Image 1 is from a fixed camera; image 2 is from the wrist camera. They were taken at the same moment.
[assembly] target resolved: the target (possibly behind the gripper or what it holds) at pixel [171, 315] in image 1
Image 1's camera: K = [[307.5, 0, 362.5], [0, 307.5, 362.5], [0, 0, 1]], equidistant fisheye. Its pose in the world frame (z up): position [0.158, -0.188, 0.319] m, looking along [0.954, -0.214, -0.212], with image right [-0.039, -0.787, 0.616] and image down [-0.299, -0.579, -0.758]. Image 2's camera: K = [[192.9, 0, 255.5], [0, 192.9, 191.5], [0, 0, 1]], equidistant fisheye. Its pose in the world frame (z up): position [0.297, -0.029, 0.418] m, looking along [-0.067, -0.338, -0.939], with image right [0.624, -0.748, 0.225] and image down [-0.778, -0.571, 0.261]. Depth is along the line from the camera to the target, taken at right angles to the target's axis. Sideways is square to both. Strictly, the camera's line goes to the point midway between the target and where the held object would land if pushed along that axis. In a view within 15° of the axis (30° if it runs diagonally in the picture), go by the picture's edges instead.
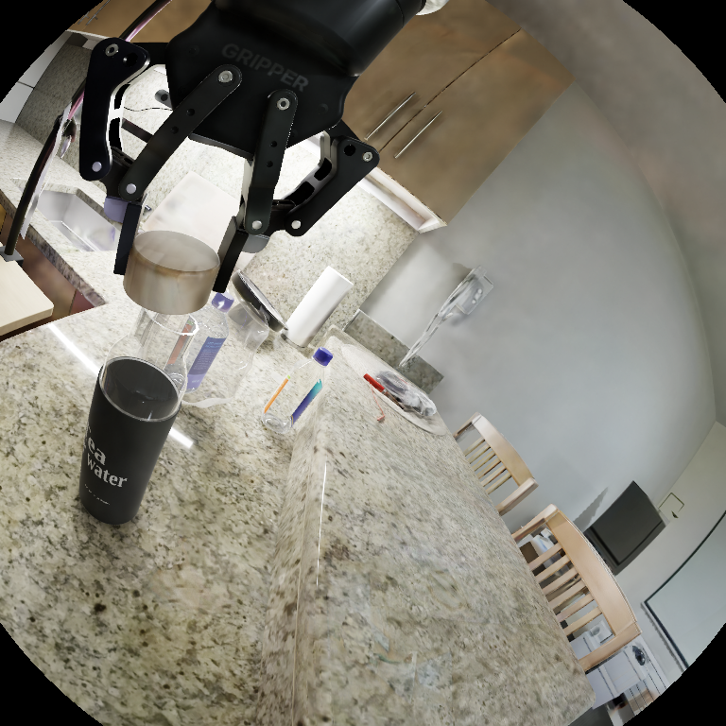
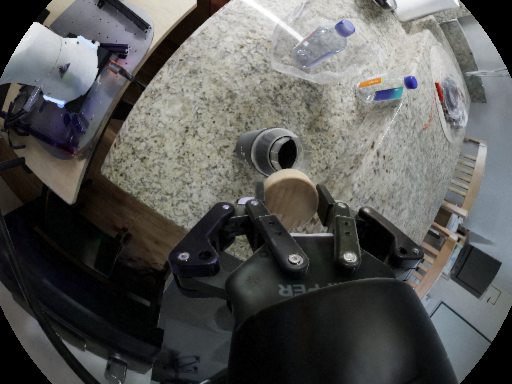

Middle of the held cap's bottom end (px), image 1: (166, 287)
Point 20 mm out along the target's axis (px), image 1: (184, 290)
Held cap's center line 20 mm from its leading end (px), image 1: (175, 254)
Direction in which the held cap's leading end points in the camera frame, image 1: [-0.52, 0.72, 0.46]
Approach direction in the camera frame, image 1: [-0.62, 0.76, 0.21]
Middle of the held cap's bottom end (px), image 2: (287, 193)
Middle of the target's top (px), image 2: (294, 156)
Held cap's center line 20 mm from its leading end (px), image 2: (290, 203)
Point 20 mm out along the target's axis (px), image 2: (303, 158)
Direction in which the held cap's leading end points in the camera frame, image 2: [0.01, -0.39, 0.92]
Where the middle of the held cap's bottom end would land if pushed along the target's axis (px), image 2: (277, 186)
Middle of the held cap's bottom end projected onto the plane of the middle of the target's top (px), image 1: (145, 332)

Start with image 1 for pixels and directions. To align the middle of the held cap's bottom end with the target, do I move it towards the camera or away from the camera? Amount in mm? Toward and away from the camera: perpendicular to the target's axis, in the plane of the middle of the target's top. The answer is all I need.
Away, 35.6 mm

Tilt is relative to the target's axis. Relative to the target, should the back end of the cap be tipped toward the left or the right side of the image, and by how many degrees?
Toward the right side, 11 degrees

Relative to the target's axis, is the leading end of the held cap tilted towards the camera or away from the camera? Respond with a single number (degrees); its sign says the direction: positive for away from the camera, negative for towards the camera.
11

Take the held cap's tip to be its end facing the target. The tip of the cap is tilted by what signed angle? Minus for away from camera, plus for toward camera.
-11°
